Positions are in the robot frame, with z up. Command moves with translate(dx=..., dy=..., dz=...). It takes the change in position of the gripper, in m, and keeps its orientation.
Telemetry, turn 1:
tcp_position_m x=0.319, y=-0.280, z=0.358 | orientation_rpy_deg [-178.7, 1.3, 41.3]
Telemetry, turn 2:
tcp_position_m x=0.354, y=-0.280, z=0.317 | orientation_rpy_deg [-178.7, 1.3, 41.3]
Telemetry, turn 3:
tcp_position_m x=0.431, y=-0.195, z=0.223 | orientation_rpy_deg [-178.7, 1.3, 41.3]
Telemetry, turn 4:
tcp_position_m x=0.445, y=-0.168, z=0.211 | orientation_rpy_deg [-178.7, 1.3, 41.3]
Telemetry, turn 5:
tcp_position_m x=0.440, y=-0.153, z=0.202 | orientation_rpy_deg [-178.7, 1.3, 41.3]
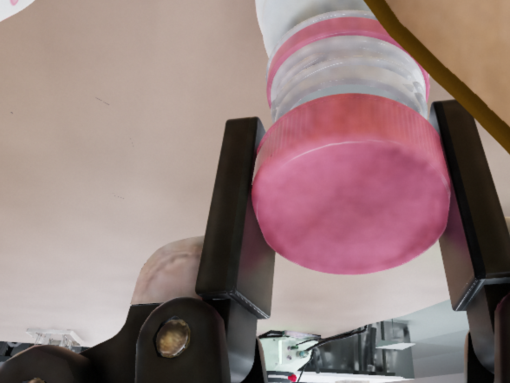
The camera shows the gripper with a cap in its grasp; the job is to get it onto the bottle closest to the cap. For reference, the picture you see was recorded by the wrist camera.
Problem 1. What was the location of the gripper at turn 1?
x=0.319, y=-0.280, z=0.358
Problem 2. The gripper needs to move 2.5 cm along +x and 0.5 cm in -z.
translate(dx=0.025, dy=0.000, dz=-0.005)
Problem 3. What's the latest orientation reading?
[-178.7, 1.3, 41.3]
